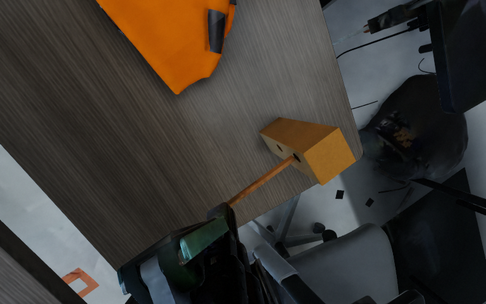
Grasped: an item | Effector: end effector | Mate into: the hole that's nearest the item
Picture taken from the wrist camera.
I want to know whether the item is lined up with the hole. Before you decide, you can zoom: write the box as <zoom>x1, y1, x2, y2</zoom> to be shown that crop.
<zoom>230, 100, 330, 200</zoom>
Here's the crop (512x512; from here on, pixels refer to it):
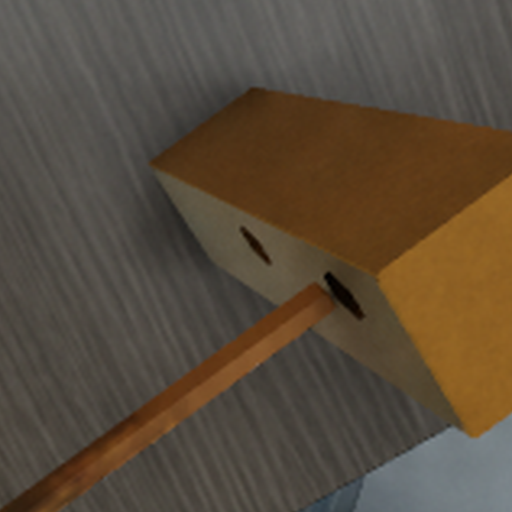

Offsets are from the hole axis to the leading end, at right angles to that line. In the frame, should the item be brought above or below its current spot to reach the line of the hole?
Below

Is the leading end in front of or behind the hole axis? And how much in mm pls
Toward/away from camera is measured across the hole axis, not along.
Can't tell exactly from this view: probably between 12 mm in front and 0 mm. I'd look again from closer, or from another side.
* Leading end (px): [325, 294]
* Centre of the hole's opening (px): [343, 296]
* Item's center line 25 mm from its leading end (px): [220, 372]
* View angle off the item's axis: 75 deg
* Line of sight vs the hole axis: 78 deg
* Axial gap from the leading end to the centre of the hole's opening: 3 mm
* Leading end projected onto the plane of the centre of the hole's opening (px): [340, 284]
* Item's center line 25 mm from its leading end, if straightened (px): [219, 372]
